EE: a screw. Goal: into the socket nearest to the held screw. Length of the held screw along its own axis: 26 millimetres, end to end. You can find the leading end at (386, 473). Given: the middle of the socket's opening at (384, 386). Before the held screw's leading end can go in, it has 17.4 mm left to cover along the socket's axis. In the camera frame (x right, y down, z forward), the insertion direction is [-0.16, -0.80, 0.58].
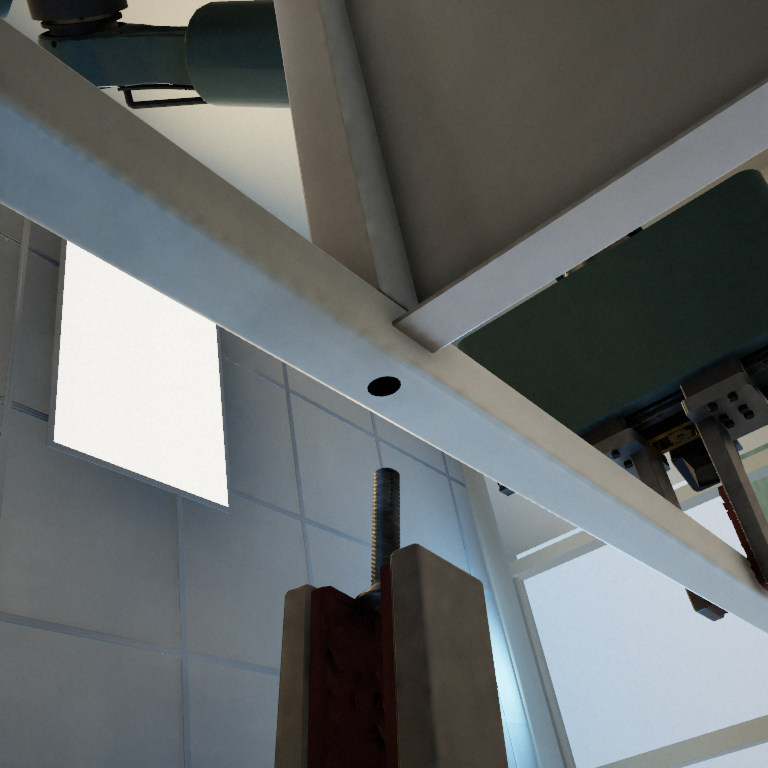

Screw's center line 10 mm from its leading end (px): (386, 521)
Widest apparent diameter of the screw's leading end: 27 px
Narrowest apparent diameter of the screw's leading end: 15 px
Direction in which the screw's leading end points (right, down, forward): [0.01, -0.76, 0.65]
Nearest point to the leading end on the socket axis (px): (399, 465)

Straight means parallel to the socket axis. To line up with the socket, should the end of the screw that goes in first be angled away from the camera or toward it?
toward

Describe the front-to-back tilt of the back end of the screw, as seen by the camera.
Leaning toward the camera

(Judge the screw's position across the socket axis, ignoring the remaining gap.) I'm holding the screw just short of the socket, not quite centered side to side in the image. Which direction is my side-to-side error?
Leftward.

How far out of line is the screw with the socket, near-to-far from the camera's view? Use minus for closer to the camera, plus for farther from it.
+2 mm
